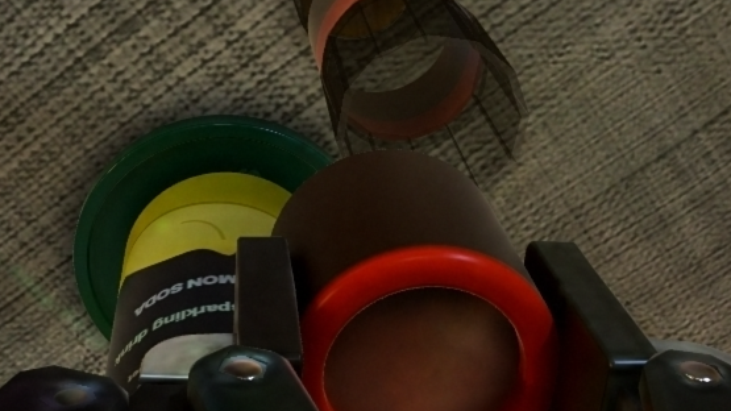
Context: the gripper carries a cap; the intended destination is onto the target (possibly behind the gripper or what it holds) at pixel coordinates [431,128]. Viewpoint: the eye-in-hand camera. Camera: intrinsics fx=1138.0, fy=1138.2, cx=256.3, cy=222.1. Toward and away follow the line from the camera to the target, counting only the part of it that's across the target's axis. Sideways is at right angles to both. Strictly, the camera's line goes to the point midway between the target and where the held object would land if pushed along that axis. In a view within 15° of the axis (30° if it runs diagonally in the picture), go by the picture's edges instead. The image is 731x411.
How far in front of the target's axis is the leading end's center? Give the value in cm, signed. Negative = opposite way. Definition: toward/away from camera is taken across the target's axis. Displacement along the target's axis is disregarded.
-1.2
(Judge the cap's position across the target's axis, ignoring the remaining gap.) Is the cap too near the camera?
No
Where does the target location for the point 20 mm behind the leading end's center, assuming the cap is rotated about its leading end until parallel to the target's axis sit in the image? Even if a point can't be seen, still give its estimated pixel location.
(401, 321)
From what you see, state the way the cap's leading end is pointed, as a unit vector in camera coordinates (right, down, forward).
[-0.02, -0.42, 0.91]
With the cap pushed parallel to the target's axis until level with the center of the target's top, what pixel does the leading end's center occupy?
(371, 215)
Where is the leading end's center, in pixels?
(383, 258)
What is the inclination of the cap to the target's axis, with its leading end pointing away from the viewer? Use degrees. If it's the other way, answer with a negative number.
1
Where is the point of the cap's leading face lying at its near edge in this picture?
(344, 156)
